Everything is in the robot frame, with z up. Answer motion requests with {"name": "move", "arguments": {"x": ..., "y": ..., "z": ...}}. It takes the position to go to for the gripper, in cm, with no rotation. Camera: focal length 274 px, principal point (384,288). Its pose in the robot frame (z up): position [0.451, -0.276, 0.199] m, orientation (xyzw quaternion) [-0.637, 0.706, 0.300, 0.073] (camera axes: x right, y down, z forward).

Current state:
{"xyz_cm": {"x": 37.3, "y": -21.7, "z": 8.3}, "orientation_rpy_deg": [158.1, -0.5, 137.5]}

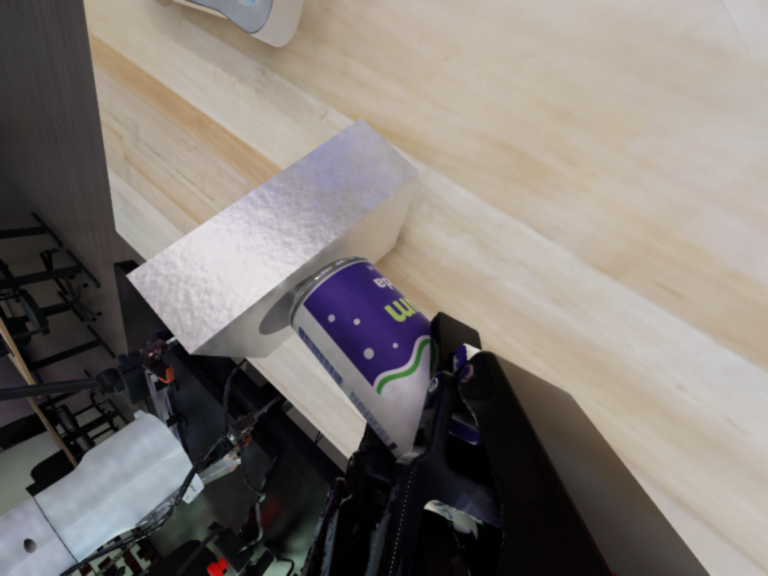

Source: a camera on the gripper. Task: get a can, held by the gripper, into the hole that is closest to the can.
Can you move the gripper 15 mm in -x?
{"name": "move", "arguments": {"x": 35.8, "y": -21.7, "z": 8.3}}
